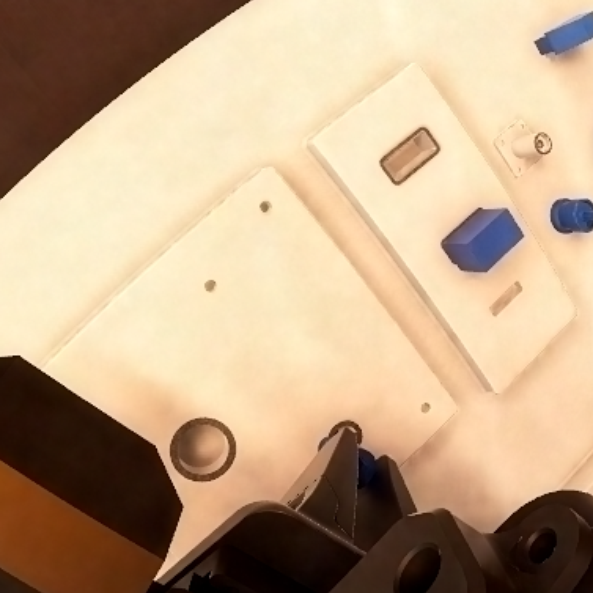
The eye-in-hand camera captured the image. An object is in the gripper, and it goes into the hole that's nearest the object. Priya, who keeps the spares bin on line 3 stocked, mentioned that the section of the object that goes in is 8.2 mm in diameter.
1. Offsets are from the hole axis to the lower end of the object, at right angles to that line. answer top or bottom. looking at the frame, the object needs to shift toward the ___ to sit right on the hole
top

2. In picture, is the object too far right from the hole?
No

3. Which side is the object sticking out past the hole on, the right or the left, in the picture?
left
